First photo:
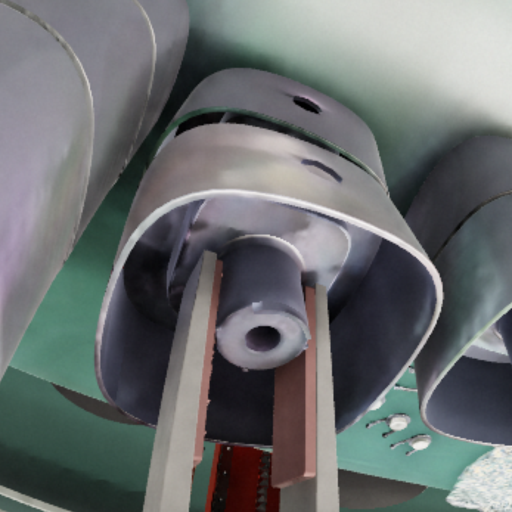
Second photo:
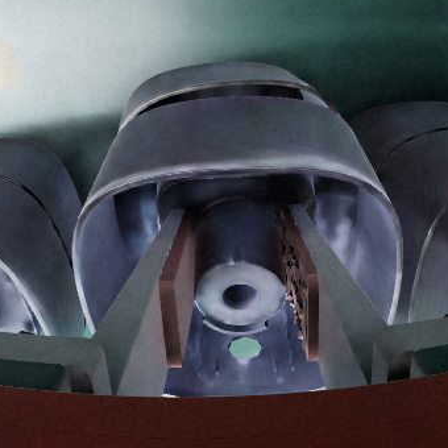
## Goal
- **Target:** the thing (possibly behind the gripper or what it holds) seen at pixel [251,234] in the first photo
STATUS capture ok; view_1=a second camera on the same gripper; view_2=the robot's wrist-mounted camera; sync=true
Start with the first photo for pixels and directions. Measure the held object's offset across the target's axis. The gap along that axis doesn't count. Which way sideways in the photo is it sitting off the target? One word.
right
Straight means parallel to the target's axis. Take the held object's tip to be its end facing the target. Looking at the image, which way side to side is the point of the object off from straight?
Left
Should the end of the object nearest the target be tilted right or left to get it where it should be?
right
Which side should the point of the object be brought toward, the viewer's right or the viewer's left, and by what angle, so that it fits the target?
The viewer's right, 10°
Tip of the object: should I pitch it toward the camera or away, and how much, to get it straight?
Toward, 6°
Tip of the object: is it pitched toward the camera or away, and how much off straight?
Away, 6°
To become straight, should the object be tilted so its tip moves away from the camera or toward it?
It should be tilted so its tip moves toward the camera.
